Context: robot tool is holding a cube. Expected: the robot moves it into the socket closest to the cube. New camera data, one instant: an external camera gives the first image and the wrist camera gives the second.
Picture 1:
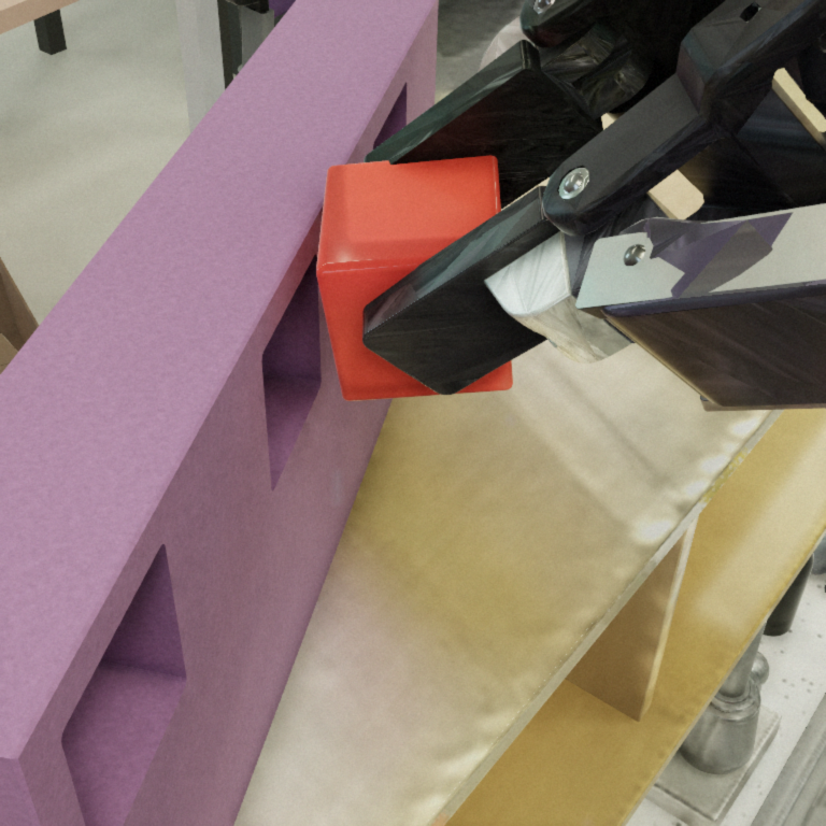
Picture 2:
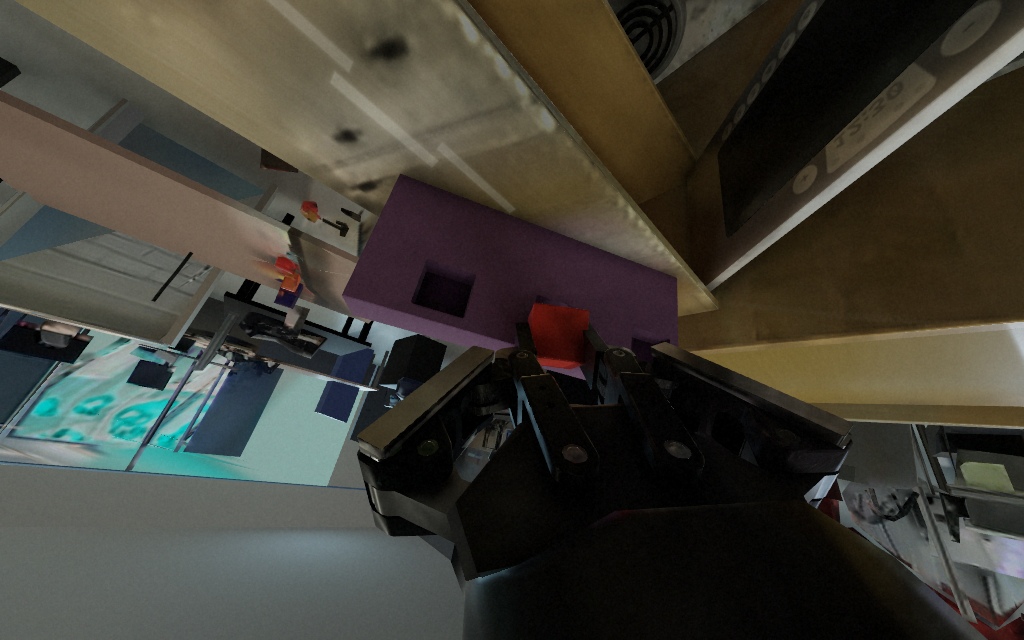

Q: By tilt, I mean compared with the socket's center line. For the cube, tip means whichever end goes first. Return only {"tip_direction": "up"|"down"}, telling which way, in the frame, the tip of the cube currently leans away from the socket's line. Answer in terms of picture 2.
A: {"tip_direction": "up"}
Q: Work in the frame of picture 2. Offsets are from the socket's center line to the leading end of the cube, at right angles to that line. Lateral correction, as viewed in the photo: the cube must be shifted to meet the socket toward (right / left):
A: Right
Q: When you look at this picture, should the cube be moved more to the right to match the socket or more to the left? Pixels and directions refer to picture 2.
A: right
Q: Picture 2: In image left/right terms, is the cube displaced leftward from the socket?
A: Yes
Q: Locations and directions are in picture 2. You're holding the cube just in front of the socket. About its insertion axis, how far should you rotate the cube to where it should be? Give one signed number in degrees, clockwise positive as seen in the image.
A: +5°
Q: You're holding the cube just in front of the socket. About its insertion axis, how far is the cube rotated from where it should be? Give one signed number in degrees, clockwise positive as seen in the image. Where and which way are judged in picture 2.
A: -5°
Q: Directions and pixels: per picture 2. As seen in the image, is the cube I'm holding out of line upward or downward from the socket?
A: downward
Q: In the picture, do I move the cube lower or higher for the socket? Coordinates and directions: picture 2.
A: Move it higher in the picture.
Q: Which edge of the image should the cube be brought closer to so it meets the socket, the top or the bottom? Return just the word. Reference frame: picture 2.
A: top
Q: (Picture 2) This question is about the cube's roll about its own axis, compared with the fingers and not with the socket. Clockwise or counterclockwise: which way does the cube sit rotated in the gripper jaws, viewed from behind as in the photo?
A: Clockwise
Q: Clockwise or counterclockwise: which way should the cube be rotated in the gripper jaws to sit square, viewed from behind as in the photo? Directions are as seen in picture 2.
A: Counterclockwise
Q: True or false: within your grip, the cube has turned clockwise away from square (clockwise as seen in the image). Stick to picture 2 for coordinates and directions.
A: True
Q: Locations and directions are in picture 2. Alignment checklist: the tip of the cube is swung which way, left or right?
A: right
